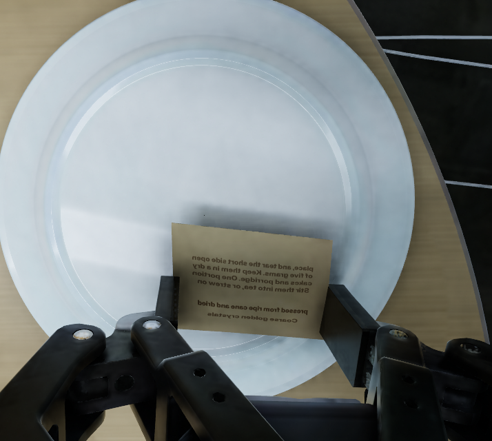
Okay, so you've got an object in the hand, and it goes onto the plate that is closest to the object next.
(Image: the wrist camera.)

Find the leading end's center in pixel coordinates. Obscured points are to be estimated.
[247, 282]

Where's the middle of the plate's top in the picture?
[200, 213]

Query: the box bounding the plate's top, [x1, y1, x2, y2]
[40, 45, 364, 366]

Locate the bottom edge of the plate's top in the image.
[200, 367]

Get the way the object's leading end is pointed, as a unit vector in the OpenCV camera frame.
[-0.01, -0.37, 0.93]

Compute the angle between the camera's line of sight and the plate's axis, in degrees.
7

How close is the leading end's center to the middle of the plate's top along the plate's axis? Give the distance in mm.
Can't tell exactly from nearly end-on: about 13 to 32 mm. A look from the side would help.

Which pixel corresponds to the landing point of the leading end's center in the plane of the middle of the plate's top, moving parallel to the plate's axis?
[245, 271]

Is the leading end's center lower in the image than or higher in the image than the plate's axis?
lower

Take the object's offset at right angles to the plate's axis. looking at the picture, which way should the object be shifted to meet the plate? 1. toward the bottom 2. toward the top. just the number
2

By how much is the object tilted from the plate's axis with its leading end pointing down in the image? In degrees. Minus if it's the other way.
-14

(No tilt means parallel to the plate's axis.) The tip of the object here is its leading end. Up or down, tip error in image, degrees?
Up 14°
